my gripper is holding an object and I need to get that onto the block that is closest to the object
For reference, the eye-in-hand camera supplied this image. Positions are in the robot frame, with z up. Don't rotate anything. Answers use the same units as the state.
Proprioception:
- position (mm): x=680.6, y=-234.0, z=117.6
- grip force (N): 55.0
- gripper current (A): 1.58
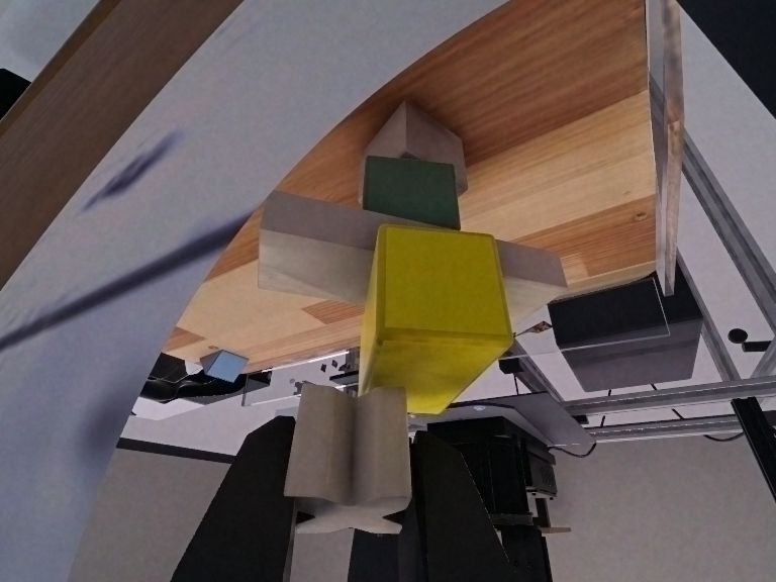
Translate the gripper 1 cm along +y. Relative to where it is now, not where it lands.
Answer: x=0.0, y=10.0, z=0.0
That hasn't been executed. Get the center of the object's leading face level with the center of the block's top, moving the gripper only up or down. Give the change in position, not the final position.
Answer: x=0.0, y=0.0, z=-6.4
